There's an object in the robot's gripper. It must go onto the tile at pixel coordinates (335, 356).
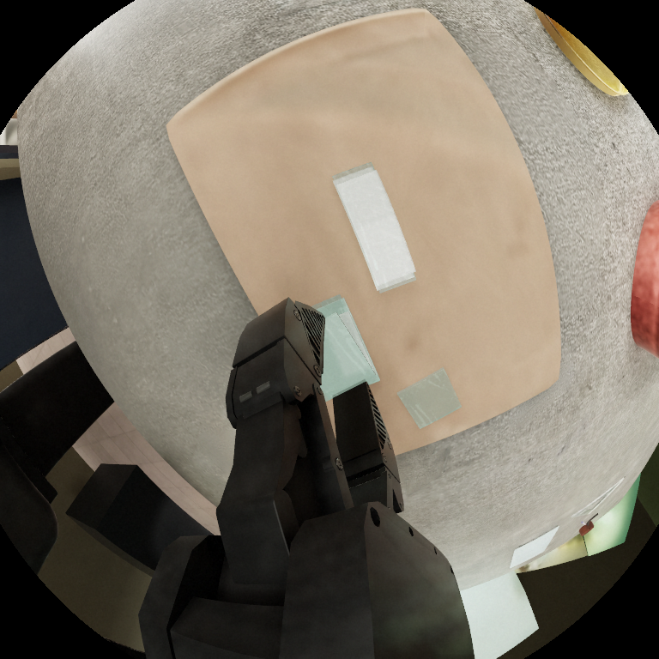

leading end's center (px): (328, 360)
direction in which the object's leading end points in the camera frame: [-0.02, -0.38, 0.93]
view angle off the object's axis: 29°
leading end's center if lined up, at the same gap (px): (334, 366)
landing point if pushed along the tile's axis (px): (329, 350)
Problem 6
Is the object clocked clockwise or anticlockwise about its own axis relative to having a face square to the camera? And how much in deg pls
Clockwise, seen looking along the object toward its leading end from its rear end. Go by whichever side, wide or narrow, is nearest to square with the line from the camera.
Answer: anticlockwise, 30°
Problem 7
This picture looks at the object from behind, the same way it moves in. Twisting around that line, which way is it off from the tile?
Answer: Counterclockwise.
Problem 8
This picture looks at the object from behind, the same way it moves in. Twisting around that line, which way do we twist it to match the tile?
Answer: Clockwise.
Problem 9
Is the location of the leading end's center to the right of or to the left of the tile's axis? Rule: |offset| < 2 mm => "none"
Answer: left
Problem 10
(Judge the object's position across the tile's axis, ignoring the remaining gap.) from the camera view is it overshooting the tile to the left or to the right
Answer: to the left
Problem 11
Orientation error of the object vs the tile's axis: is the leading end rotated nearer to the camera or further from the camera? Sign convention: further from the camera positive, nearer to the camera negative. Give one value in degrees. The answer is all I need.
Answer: 0
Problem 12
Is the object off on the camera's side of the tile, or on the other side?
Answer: the camera's side
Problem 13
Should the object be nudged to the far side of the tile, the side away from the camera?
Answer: Yes
